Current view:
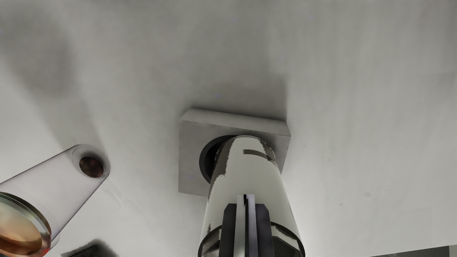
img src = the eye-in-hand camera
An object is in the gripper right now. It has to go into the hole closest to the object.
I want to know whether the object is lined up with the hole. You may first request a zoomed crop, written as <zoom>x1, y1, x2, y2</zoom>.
<zoom>170, 70, 340, 240</zoom>
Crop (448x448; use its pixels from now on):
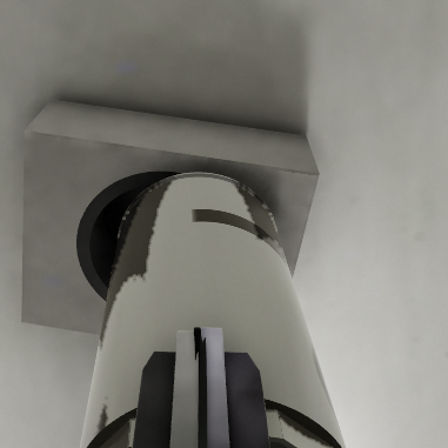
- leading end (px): (197, 245)
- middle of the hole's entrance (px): (165, 252)
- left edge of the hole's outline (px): (89, 242)
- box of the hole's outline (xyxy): [90, 184, 242, 314]
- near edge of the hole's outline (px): (172, 184)
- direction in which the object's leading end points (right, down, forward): [0.04, -0.38, 0.92]
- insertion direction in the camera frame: [0.11, -0.40, 0.91]
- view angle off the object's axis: 32°
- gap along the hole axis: 11 mm
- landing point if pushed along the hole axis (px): (198, 231)
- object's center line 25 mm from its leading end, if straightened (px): (194, 277)

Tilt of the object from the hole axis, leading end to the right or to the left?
left

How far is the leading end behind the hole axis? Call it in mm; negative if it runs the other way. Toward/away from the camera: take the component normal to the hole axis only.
-14

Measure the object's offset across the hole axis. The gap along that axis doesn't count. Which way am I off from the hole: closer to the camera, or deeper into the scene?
Closer to the camera.

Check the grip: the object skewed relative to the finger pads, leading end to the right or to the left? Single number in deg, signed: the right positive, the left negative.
-3

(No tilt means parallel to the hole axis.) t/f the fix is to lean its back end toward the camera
false

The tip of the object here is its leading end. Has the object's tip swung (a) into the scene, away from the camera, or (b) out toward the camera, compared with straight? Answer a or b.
a
